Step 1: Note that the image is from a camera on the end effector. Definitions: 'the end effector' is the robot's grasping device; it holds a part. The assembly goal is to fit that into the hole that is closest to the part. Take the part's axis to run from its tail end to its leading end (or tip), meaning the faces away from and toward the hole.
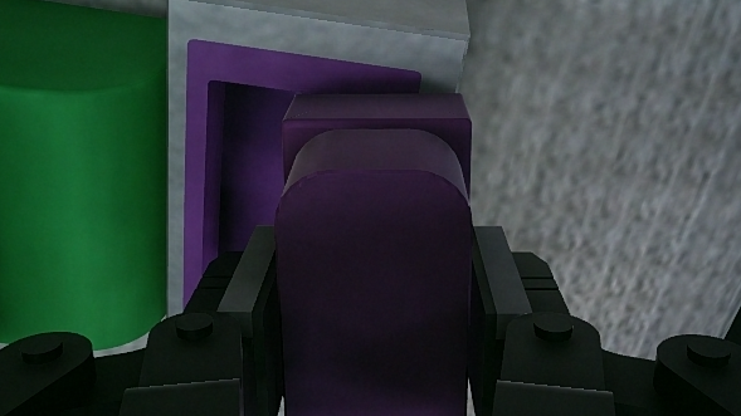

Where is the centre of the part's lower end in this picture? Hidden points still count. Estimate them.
(379, 252)
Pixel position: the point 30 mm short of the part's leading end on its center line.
(377, 328)
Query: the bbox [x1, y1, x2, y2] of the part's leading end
[292, 92, 464, 391]
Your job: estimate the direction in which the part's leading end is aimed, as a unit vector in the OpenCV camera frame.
[0.02, -0.34, 0.94]
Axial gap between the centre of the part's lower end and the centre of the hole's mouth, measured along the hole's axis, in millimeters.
8 mm
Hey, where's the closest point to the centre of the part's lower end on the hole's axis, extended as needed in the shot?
(281, 261)
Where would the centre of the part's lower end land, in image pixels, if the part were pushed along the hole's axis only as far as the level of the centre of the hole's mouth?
(381, 226)
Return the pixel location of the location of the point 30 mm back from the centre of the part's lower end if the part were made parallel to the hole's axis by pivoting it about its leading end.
(373, 365)
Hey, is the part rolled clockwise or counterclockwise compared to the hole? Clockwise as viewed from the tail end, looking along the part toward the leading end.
Counterclockwise
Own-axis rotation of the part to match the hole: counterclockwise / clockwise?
Clockwise
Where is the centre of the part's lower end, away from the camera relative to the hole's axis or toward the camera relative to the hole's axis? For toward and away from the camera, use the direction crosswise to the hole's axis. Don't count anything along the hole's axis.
Toward
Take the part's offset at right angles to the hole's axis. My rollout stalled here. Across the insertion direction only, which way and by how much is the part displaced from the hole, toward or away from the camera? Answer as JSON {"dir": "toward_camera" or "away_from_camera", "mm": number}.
{"dir": "toward_camera", "mm": 5}
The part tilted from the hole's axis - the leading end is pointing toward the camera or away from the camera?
Away
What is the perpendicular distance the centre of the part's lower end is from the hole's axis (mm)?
19 mm
